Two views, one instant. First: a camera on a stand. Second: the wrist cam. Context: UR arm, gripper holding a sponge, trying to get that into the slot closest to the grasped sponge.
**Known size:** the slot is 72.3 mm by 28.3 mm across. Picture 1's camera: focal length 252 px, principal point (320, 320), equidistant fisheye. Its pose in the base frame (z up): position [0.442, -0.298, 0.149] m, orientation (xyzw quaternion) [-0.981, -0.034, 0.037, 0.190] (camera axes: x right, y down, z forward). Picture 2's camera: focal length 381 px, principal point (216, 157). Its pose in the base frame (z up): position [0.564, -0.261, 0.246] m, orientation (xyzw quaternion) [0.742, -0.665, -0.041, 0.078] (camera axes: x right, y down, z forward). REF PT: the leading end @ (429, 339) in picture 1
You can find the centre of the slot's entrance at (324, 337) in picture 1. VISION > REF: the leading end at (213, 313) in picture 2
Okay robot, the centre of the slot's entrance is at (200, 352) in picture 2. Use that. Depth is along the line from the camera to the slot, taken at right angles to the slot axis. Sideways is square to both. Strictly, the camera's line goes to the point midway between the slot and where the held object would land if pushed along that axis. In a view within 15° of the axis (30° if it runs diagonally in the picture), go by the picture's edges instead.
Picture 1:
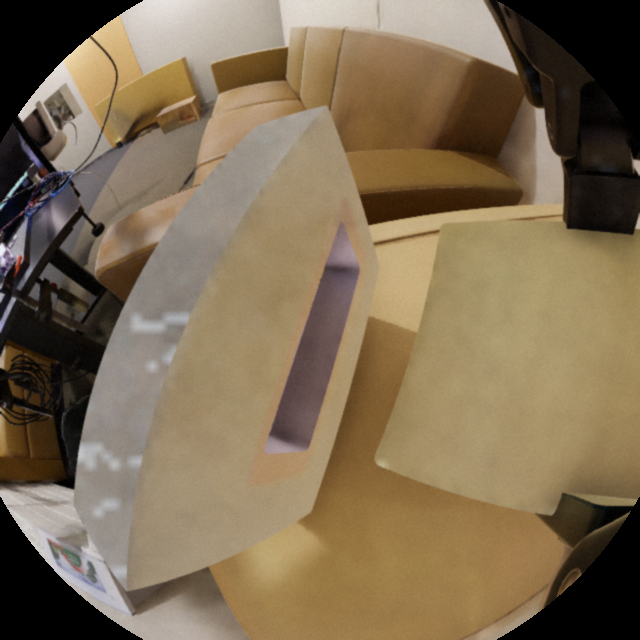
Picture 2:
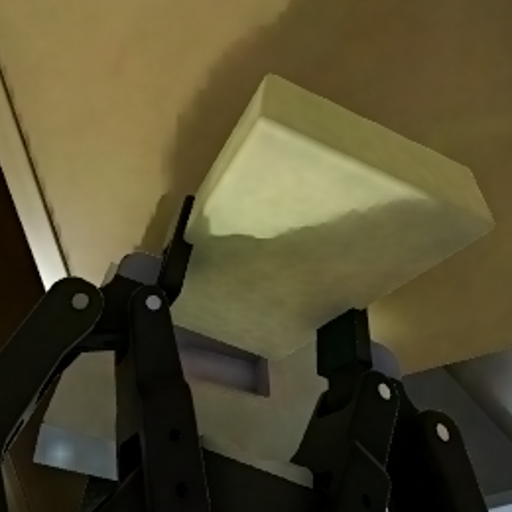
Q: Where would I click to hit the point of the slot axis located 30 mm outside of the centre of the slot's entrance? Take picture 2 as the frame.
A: (220, 312)
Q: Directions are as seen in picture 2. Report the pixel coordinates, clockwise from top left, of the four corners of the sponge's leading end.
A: (153, 265), (279, 314), (277, 363), (136, 311)
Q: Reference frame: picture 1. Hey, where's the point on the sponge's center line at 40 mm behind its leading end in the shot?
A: (575, 357)
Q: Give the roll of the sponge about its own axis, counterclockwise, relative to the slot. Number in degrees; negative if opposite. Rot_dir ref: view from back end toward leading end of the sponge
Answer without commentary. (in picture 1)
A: -1.8
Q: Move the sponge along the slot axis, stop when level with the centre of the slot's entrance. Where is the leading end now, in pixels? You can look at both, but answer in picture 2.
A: (194, 355)
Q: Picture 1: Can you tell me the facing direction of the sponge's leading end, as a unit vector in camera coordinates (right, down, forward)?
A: [-0.73, -0.08, 0.68]
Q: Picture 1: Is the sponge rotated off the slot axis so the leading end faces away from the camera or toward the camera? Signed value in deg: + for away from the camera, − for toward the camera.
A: 17.7
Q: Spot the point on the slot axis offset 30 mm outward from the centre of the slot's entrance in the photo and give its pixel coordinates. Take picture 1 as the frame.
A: (424, 353)
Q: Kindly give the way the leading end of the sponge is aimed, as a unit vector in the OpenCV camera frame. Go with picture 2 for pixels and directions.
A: [-0.38, 0.65, 0.66]
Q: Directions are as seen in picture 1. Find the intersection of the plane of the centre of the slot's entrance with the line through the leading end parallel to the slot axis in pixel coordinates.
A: (325, 324)
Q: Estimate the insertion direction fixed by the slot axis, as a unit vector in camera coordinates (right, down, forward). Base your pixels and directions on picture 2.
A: [-0.32, 0.84, 0.43]
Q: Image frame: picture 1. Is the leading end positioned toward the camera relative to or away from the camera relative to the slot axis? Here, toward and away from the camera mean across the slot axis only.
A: toward
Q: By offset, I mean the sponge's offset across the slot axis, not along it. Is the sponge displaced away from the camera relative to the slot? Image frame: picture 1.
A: No
